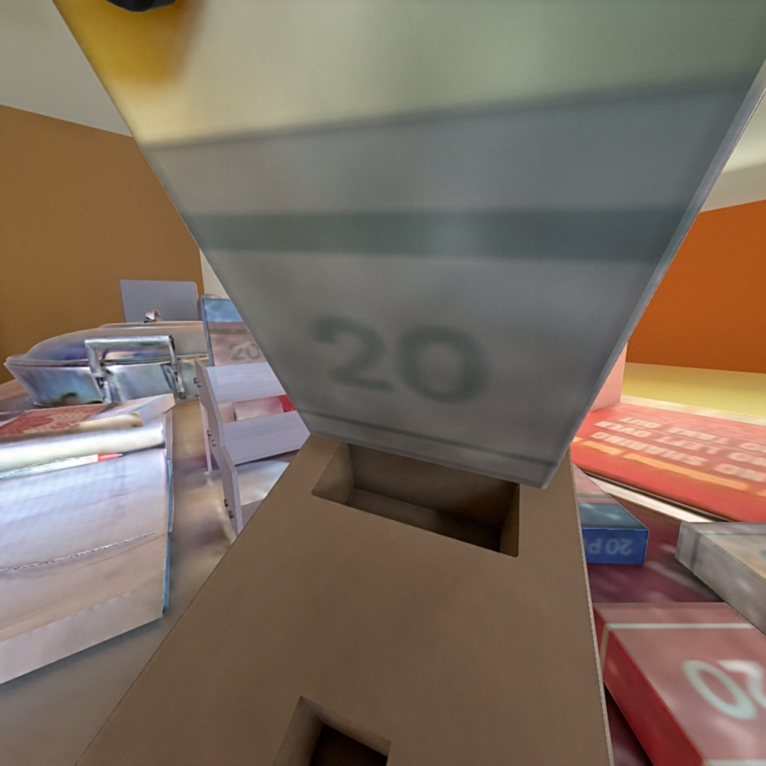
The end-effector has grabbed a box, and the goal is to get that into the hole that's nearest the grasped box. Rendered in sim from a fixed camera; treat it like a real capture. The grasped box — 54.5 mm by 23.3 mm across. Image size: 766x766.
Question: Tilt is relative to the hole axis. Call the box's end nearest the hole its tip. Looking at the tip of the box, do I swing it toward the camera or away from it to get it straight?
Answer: Toward

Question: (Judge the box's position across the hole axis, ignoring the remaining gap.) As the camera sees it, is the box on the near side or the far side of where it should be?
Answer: the far side

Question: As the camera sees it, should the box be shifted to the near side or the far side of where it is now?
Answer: the near side

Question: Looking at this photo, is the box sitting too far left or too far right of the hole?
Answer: It's sitting too far right.

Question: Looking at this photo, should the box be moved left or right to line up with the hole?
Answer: It should be moved left.

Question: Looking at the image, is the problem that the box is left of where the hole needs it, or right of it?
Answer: It's right of it.

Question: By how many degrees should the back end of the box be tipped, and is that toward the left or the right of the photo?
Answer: 5°, toward the right.

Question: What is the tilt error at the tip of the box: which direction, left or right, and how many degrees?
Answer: Right, 5°
